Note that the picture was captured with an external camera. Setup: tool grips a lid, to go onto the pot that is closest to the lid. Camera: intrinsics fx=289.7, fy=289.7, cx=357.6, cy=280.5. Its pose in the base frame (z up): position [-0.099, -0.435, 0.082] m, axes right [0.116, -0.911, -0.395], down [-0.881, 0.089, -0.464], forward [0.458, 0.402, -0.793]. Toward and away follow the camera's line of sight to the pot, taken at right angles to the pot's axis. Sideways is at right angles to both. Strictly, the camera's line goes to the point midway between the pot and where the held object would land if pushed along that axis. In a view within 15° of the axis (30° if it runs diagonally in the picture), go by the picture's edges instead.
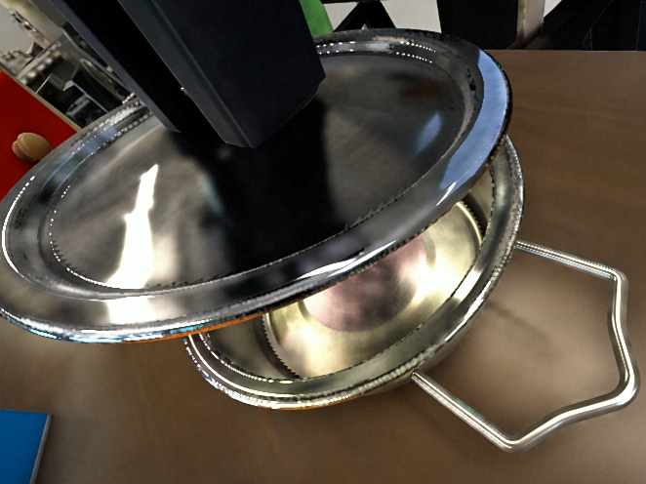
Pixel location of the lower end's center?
[253, 132]

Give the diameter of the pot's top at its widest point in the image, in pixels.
392

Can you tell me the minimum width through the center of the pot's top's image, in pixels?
264

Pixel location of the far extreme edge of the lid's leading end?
[216, 84]

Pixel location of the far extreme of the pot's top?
[265, 147]

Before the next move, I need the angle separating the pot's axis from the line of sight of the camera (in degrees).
53

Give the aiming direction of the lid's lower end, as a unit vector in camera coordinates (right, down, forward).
[0.18, 0.60, 0.78]

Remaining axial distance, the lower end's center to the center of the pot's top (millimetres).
24.6 mm

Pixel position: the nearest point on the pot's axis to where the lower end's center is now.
[255, 134]

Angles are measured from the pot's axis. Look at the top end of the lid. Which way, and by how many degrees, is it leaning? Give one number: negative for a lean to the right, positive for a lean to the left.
-14°

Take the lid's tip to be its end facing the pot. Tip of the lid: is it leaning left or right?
Left.

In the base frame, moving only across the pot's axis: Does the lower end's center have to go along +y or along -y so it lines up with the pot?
-y

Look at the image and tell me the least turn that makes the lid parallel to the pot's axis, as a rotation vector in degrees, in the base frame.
[-12, -8, 0]

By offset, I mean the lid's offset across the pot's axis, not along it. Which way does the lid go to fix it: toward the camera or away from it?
Toward the camera, 1.5 mm.

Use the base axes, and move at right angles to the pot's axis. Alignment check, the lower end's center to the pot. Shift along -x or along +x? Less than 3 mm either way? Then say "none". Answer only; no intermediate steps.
none

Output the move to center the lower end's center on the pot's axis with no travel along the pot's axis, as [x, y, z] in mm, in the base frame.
[-1.1, -1.1, 0.0]
